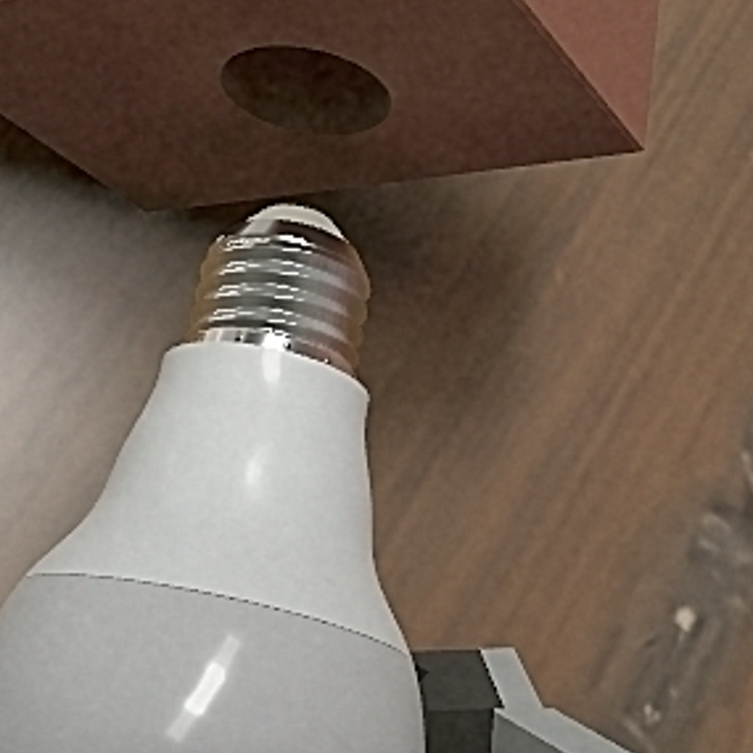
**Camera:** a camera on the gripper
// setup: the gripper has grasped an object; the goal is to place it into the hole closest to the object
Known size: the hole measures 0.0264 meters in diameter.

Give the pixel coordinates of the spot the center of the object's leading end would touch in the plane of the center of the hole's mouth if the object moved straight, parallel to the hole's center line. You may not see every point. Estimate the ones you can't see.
(320, 113)
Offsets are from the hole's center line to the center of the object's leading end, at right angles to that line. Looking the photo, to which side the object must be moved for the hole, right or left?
Left
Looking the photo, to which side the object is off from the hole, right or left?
Right
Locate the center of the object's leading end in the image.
(300, 210)
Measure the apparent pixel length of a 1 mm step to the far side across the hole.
3.2
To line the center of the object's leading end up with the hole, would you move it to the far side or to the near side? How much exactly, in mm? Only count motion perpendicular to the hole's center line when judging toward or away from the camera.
near side, 5.5 mm
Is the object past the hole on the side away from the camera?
Yes
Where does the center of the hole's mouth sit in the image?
(305, 92)
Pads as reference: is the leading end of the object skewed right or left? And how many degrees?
right, 12 degrees
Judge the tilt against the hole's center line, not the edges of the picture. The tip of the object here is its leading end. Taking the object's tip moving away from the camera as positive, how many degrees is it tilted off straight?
2°
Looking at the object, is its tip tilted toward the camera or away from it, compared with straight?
away
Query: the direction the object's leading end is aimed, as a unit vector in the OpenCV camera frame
[0.19, -0.90, 0.40]
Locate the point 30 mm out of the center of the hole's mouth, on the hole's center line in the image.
(267, 273)
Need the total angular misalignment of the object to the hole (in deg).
2 degrees
